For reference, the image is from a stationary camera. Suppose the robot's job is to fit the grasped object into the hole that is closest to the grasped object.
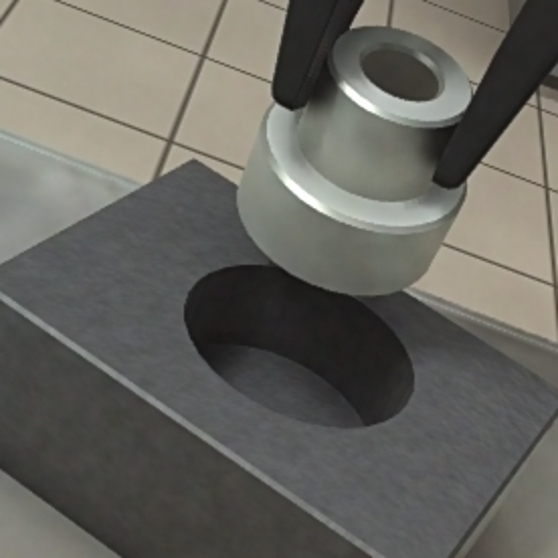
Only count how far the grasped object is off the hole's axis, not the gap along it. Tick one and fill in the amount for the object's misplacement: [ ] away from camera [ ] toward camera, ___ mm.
Away from camera, 13.2 mm
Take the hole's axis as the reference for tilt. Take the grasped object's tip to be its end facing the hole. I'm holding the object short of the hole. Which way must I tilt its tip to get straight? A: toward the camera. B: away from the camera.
A
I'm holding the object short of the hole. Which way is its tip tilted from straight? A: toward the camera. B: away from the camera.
B
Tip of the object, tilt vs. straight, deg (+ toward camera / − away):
-10.4°
